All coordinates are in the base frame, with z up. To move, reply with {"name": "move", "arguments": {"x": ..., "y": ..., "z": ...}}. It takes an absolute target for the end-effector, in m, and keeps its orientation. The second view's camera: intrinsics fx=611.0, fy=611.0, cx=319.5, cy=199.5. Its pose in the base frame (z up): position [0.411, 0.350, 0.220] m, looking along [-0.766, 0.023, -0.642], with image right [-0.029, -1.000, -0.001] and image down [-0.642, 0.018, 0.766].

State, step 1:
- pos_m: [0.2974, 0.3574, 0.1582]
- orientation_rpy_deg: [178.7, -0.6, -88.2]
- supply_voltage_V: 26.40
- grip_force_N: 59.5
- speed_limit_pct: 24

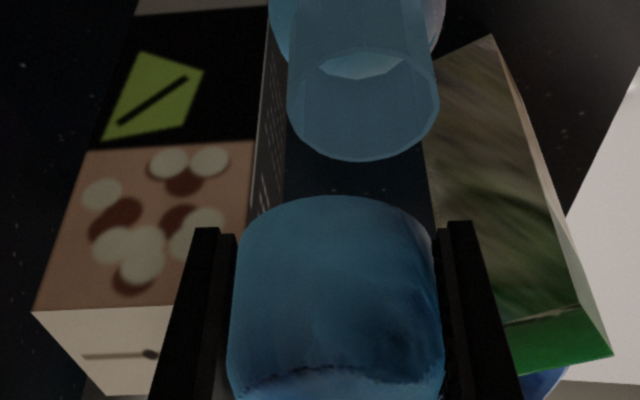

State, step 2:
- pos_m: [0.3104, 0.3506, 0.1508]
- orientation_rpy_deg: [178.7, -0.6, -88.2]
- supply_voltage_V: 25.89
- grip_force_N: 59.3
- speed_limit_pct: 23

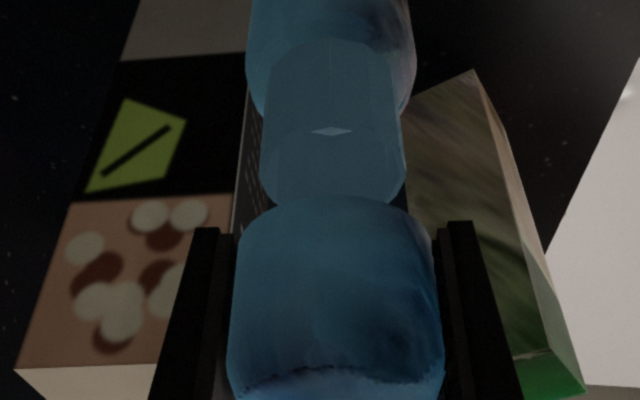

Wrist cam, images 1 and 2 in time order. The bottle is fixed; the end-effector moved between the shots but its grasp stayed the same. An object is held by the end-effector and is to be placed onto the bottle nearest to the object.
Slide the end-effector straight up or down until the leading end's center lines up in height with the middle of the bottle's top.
{"name": "move", "arguments": {"x": 0.3104, "y": 0.3506, "z": 0.1293}}
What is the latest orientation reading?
[178.7, -0.6, -88.2]
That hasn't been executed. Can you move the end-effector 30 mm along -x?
{"name": "move", "arguments": {"x": 0.2804, "y": 0.3506, "z": 0.1508}}
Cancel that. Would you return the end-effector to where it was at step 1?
{"name": "move", "arguments": {"x": 0.2974, "y": 0.3574, "z": 0.1582}}
